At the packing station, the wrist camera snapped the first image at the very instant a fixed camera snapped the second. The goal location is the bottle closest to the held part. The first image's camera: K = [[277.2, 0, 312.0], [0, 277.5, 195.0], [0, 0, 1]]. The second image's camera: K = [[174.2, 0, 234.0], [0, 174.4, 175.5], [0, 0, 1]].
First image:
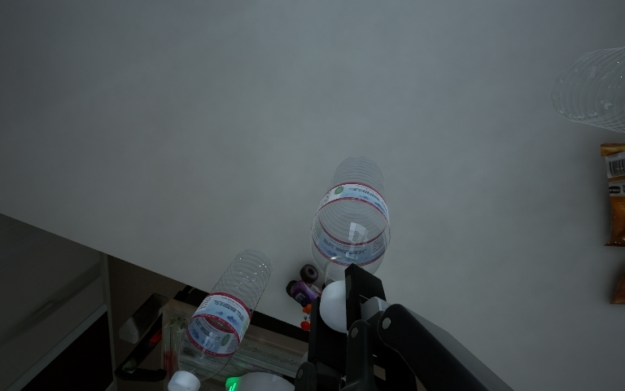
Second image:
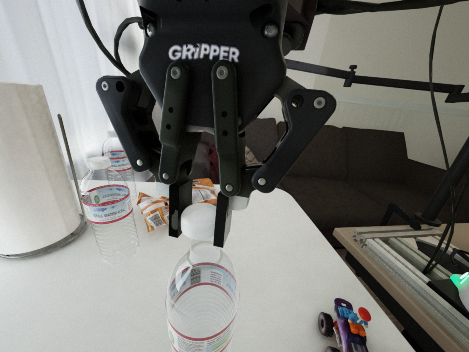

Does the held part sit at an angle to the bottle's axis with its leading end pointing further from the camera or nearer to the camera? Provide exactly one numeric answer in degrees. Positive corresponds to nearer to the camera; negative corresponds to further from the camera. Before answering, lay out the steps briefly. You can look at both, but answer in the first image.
Leading end at [346, 299]
10 mm back along its center line: [344, 313]
If it were straight, that would be at [344, 313]
The difference has a component of 0.3 px nearer to the camera
At about 1.35 px/mm, that's 0.3 / 1.35 = 0.2 mm
Its back end leans asin(0.2 / 10) = 1° that way, so its leading end points further from the camera
Final answer: -1

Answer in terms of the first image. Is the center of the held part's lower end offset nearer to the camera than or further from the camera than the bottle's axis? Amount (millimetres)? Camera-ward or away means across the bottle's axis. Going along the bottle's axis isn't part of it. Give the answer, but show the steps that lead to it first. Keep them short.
The first image: leading end at [346, 299], bottle at [342, 284]
The second image: leading end at [201, 225], bottle at [205, 244]
Let g be the gap along the axis, d the offset away from the first image's camera, and s the offset to the right in the first image
s ≈ 3.4 mm
In the first image it looks 8.1 mm out along the axis: 0.67 g + 0.74 d - 0.01 s = 8.1
In the second image it looks -3.6 mm across the axis (right is positive): 0.97 d - 0.23 s = -3.6
Solving: g = 15.3 mm, d = -2.9 mm
Final answer: 2.9 mm nearer
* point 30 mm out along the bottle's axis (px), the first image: [337, 323]
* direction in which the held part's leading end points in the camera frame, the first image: [0.20, -0.39, 0.90]
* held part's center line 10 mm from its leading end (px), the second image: [201, 214]
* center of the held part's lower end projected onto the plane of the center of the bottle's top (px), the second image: [200, 241]
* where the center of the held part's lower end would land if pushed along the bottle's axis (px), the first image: [348, 281]

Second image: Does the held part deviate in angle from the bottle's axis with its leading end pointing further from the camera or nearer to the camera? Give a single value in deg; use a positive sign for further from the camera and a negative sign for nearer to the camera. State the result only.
1
